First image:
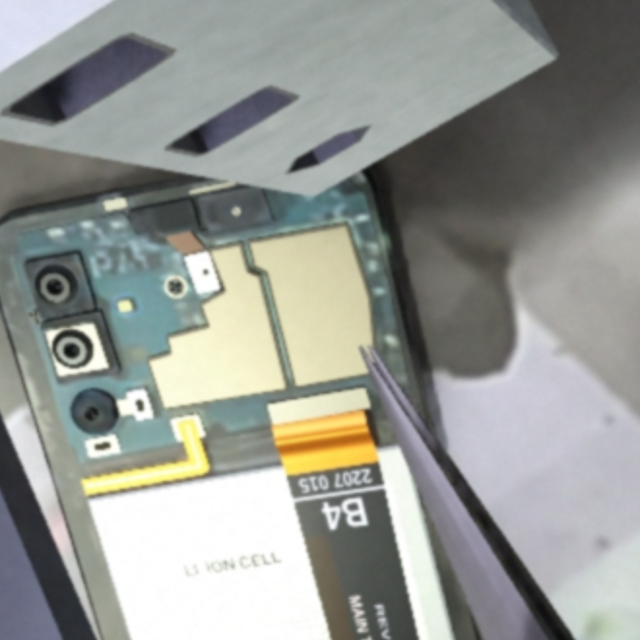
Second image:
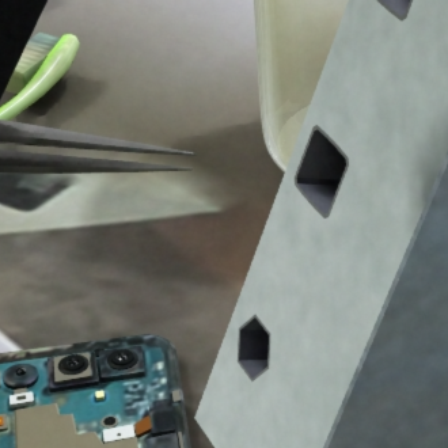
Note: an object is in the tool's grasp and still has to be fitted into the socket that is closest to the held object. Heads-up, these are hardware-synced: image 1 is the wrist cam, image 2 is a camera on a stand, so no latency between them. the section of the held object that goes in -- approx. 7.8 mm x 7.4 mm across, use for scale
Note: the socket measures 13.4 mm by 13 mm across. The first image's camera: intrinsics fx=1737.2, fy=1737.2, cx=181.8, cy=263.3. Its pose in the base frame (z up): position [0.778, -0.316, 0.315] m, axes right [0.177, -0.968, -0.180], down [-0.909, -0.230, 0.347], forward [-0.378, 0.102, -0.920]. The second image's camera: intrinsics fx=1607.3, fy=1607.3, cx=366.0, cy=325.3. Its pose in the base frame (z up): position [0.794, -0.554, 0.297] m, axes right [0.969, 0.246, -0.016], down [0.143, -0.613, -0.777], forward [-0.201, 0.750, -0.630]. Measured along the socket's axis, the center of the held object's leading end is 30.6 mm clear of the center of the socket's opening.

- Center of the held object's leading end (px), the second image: (193, 161)
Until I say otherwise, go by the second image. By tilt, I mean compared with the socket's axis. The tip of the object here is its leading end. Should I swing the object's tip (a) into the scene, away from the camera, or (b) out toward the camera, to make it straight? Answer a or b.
b
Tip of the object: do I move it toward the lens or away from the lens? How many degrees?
Toward the lens, 3°
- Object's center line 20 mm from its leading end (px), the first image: (450, 502)
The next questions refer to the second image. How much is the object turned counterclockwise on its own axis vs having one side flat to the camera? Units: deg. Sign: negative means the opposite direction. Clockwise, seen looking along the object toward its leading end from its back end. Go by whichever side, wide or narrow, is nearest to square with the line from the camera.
-23
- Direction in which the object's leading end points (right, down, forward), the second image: [0.77, 0.00, 0.63]
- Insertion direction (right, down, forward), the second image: [0.80, -0.01, 0.60]
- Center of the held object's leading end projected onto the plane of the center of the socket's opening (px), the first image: (243, 112)
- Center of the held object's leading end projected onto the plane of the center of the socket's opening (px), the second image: (328, 170)
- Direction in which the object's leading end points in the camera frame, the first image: [-0.46, -0.86, 0.21]
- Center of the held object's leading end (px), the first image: (364, 345)
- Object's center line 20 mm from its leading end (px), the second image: (99, 154)
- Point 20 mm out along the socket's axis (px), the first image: (309, 271)
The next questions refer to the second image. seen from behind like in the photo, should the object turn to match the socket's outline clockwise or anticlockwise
clockwise
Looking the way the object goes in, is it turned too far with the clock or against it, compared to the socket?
Against it
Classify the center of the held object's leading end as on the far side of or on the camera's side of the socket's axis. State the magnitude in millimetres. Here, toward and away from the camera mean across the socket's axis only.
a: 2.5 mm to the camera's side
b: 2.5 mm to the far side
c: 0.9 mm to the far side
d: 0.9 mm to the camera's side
a
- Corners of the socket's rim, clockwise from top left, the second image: (315, 126), (348, 160), (326, 217), (294, 182)
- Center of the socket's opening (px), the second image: (320, 171)
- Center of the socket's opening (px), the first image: (232, 122)
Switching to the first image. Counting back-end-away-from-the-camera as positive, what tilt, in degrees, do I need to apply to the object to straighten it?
2 degrees
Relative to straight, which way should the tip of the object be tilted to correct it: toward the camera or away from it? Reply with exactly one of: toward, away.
toward
